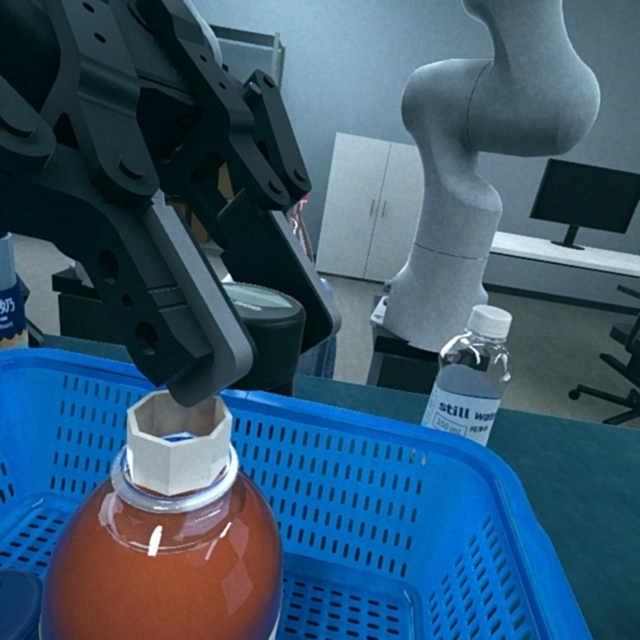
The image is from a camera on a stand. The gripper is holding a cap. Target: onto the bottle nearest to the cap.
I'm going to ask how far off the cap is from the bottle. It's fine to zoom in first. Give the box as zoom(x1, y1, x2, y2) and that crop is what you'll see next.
zoom(30, 230, 400, 600)
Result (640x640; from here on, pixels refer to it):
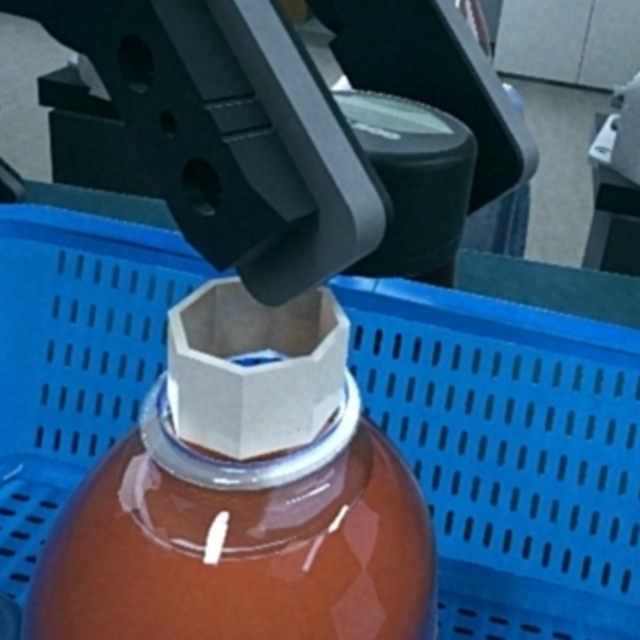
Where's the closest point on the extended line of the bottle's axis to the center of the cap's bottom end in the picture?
[265, 239]
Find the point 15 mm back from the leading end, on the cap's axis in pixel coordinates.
[373, 132]
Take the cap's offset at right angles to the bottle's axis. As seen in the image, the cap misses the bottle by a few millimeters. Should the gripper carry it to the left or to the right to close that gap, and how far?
To the left, 12.6 mm
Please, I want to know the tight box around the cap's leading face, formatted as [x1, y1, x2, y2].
[249, 186, 459, 280]
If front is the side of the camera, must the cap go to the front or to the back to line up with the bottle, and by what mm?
To the front, 4.7 mm.
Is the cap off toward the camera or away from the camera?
away from the camera
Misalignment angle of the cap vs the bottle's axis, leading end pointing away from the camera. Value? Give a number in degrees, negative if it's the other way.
-2
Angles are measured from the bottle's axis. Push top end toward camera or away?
toward
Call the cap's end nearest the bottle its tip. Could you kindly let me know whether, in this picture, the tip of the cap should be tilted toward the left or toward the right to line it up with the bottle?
The tip should be tilted toward the right.
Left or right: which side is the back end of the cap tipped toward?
Right
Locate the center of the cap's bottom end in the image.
[358, 227]
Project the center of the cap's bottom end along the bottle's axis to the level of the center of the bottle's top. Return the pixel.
[350, 302]
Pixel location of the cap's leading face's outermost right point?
[459, 238]
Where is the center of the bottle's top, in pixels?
[261, 318]
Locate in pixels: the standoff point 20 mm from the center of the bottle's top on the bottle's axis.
[268, 193]
